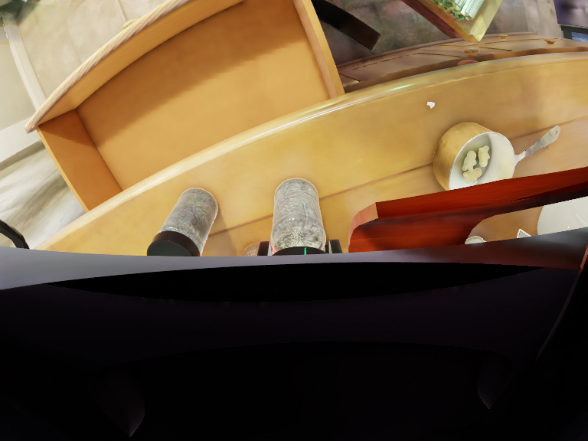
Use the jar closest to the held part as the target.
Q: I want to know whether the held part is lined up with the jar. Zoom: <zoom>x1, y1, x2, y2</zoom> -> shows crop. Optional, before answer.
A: <zoom>220, 170, 350, 300</zoom>
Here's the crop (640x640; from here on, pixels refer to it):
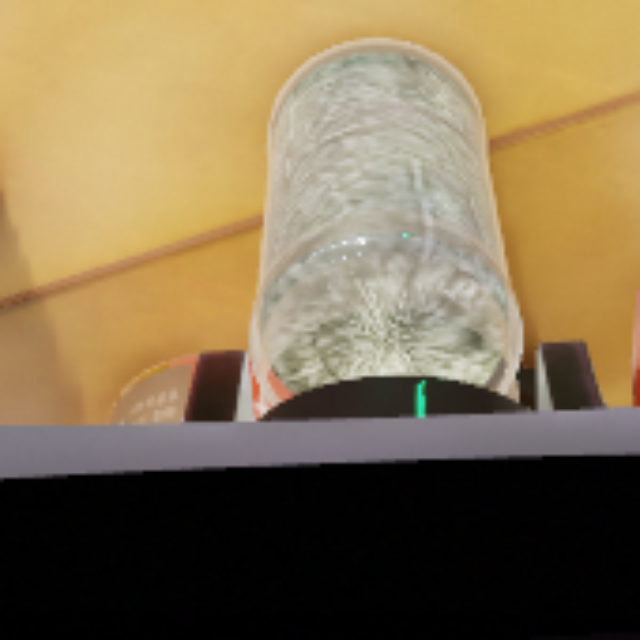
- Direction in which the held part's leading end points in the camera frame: [-0.01, -0.75, 0.66]
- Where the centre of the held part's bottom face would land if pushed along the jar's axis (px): (388, 330)
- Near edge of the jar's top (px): (380, 240)
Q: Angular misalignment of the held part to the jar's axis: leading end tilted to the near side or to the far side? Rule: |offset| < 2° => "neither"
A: Near side
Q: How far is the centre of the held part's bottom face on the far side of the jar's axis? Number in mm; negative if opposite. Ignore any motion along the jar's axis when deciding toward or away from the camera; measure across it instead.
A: -5
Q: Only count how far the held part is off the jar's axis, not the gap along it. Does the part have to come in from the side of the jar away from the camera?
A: No
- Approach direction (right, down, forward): [-0.02, -0.56, 0.83]
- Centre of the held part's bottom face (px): (395, 466)
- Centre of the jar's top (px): (386, 354)
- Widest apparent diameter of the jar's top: 270 px
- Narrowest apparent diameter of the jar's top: 212 px
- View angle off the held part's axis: 58°
